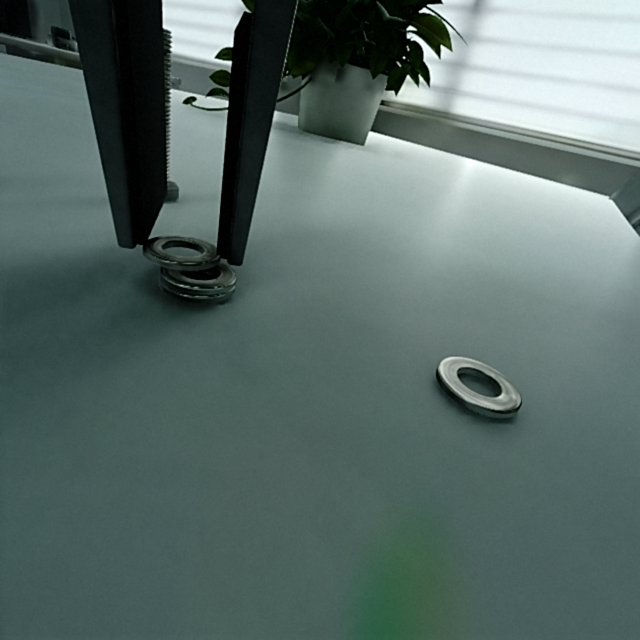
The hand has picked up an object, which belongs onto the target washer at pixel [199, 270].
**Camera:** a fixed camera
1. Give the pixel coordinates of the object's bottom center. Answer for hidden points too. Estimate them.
[182, 255]
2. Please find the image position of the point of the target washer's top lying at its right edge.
[237, 274]
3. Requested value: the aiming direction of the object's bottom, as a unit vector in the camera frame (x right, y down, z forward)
[-0.22, 0.84, 0.49]
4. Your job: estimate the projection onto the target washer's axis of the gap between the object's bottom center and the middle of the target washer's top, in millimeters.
2
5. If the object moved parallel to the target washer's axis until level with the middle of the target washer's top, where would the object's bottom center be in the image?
[182, 262]
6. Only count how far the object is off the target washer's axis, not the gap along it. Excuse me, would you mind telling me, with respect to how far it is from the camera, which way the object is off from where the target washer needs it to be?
Too far from the camera
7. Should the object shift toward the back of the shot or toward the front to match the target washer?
Toward the front
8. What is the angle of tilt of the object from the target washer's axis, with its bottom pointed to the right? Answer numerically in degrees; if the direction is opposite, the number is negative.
0
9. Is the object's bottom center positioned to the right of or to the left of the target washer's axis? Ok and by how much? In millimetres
4 mm left
